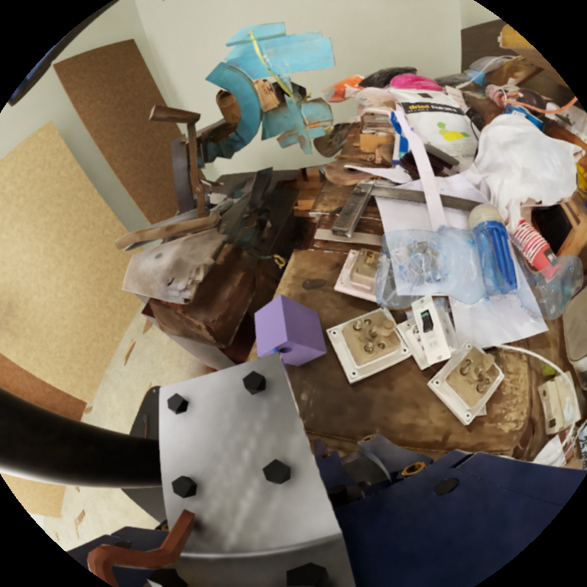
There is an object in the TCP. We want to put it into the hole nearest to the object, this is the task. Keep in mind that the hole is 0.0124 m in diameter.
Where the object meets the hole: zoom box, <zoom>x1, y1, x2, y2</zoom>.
<zoom>230, 290, 330, 390</zoom>
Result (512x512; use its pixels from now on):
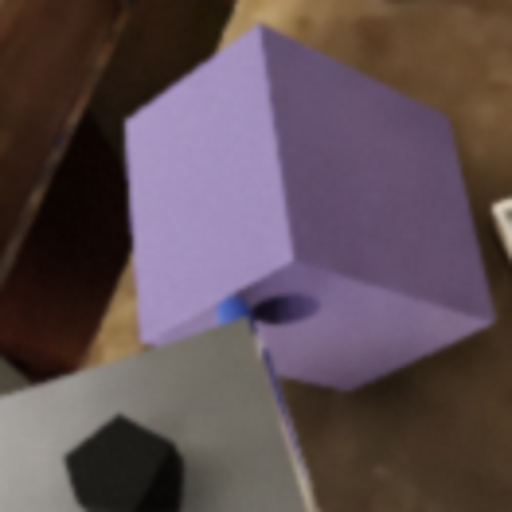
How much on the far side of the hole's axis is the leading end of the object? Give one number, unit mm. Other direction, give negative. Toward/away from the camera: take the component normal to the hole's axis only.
-9
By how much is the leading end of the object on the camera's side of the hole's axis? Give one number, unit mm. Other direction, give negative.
9
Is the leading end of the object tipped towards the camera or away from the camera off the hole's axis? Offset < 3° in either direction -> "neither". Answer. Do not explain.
Away
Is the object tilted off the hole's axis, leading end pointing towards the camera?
No
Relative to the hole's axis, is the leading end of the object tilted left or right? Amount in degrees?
Left, 7.4°
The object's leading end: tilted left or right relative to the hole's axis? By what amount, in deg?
Left, 7.4°
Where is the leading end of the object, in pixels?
x=231, y=304
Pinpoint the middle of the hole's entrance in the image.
x=285, y=309
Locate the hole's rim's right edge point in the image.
x=321, y=304
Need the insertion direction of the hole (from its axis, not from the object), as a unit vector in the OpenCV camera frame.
[-0.14, -0.79, 0.60]
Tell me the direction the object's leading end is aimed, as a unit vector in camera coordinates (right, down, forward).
[-0.27, -0.62, 0.74]
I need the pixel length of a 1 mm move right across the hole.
5.7
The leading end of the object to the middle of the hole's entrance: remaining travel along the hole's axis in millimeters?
2 mm
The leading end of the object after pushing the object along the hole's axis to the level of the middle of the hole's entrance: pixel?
x=229, y=295
